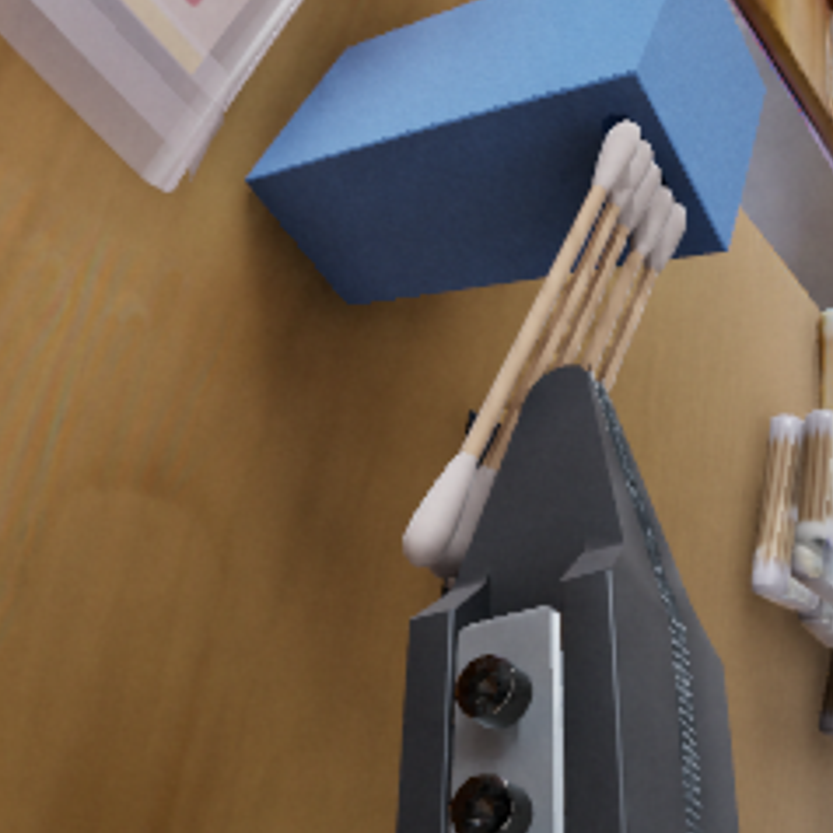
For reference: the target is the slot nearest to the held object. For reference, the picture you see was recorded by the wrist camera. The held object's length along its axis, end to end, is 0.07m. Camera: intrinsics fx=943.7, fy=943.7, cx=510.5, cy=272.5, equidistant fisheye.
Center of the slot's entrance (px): [640, 170]
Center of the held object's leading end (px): [653, 167]
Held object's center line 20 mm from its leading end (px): [610, 265]
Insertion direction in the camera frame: [0.33, -0.71, 0.62]
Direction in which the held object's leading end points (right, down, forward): [0.39, -0.73, 0.57]
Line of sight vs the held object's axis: 46 degrees
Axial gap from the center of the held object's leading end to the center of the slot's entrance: 2.1 mm
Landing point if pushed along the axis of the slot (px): [657, 158]
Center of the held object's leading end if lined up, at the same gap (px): [636, 179]
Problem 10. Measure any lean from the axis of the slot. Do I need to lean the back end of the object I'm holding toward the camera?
Yes.
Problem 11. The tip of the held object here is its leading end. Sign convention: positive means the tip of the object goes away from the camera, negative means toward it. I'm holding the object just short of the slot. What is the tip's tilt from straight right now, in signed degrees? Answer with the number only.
-3
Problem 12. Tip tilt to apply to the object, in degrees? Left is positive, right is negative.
+3°
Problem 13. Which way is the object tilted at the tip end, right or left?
Right
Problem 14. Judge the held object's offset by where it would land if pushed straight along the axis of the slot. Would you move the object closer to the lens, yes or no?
No
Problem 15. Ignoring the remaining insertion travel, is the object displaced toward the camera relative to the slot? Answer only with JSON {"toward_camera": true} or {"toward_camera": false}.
{"toward_camera": true}
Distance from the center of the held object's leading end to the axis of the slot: 4.0 mm
